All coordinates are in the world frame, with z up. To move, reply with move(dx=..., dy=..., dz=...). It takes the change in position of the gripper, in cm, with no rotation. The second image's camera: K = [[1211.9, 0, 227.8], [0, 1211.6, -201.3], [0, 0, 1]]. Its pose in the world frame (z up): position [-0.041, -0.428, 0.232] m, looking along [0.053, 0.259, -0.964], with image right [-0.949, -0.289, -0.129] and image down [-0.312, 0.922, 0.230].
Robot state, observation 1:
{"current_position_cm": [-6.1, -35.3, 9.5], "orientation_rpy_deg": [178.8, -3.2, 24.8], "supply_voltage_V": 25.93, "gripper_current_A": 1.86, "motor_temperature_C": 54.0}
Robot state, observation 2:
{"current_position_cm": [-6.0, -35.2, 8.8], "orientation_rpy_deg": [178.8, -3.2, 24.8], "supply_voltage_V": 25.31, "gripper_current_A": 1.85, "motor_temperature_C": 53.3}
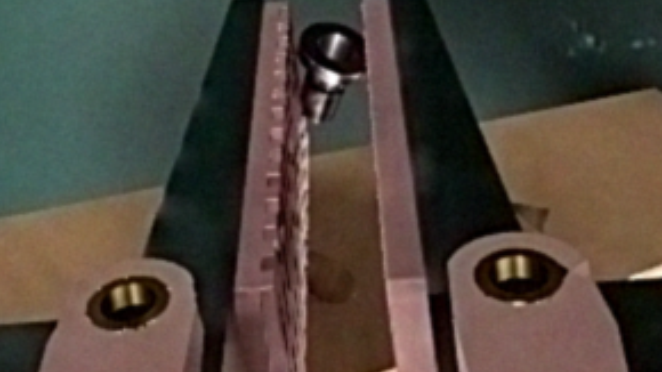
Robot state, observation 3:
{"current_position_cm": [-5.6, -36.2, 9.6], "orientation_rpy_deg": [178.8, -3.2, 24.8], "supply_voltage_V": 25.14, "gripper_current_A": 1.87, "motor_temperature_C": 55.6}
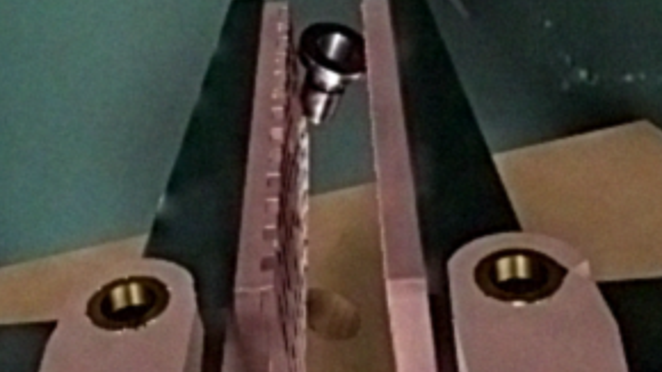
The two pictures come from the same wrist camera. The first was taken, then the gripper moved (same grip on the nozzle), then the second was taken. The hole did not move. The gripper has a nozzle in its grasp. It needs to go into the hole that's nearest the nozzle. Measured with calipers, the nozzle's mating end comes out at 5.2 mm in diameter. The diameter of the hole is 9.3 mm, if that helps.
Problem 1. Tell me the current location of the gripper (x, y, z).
[-5.6, -36.2, 9.6]
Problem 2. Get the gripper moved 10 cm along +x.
move(dx=10.0, dy=0.0, dz=0.0)
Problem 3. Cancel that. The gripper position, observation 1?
[-6.1, -35.3, 9.5]
